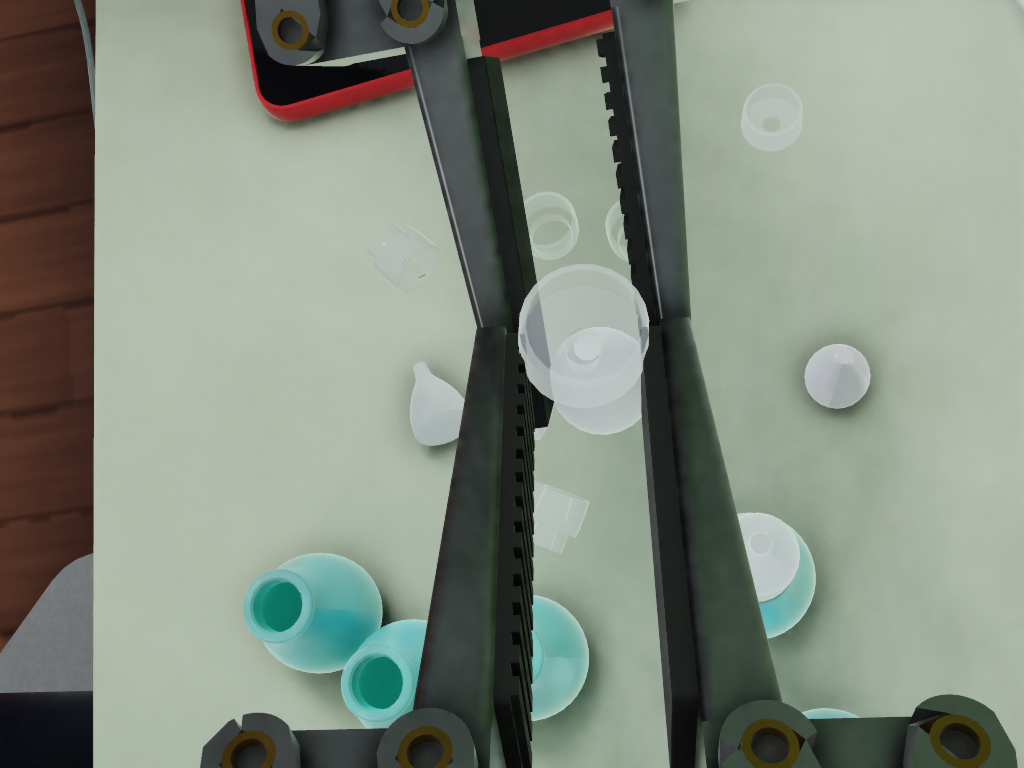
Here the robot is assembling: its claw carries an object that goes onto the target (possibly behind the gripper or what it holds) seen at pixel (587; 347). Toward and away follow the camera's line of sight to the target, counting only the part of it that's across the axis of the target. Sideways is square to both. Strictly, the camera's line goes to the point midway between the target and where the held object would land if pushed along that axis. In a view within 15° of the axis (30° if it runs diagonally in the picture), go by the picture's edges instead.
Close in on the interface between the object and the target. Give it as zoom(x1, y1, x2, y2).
zoom(520, 290, 650, 420)
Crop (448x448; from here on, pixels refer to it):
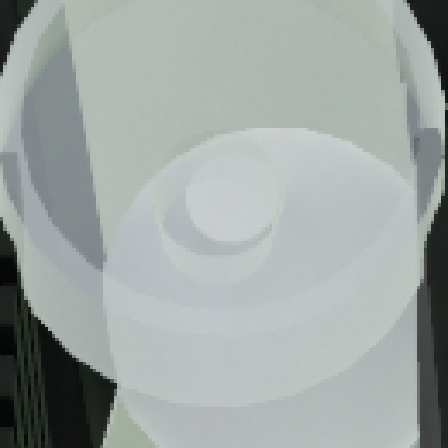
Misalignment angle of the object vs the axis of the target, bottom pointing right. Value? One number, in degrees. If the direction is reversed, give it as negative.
-7
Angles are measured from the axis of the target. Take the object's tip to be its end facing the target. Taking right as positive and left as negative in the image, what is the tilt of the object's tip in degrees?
-7°
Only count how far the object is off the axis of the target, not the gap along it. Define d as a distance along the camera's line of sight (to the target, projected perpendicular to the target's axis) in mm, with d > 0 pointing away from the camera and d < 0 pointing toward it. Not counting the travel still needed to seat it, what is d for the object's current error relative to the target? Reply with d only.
-3.8
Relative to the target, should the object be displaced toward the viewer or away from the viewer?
Away from the viewer
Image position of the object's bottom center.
[217, 232]
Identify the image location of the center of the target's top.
[233, 197]
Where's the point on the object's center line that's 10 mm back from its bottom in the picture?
[218, 167]
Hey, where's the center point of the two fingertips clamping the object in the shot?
[225, 317]
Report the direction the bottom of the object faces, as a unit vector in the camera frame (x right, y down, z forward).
[0.05, 0.26, 0.96]
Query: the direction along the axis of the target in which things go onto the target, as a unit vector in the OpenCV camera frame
[0.18, 0.25, 0.95]
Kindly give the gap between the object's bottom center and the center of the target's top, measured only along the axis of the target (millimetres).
8.2
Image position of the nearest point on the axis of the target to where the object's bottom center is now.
[213, 149]
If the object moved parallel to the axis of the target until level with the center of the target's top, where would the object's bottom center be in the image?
[236, 277]
